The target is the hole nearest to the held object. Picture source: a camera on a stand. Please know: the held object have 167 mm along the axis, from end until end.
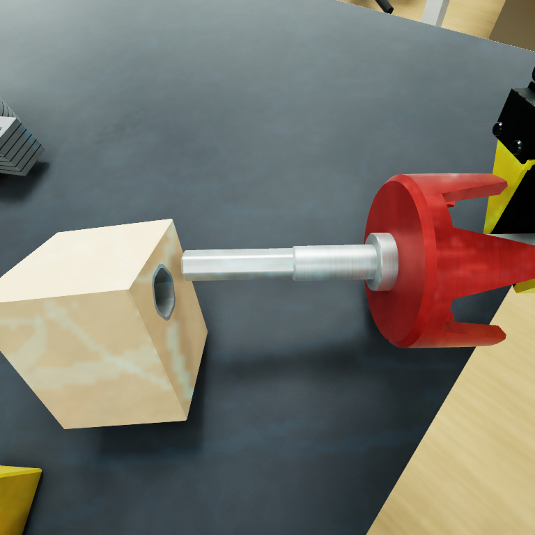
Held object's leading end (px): (184, 265)
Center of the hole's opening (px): (164, 292)
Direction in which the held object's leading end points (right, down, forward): [-1.00, 0.02, 0.00]
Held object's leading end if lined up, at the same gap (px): (179, 290)
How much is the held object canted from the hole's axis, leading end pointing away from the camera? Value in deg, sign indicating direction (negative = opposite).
-4
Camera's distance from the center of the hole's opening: 10.9 cm
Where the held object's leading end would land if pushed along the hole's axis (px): (170, 267)
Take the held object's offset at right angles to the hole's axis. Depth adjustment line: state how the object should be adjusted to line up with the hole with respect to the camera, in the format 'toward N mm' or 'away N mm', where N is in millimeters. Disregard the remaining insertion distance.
toward 7.1 mm
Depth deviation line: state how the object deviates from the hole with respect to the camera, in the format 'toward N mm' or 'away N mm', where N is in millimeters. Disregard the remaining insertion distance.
away 7.1 mm
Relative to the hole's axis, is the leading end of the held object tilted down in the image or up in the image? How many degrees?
5° up
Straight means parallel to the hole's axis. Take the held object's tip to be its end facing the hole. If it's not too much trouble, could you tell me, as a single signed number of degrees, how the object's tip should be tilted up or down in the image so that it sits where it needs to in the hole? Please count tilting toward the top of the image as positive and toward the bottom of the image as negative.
-5°
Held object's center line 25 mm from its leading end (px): (256, 264)
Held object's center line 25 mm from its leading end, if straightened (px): (255, 257)
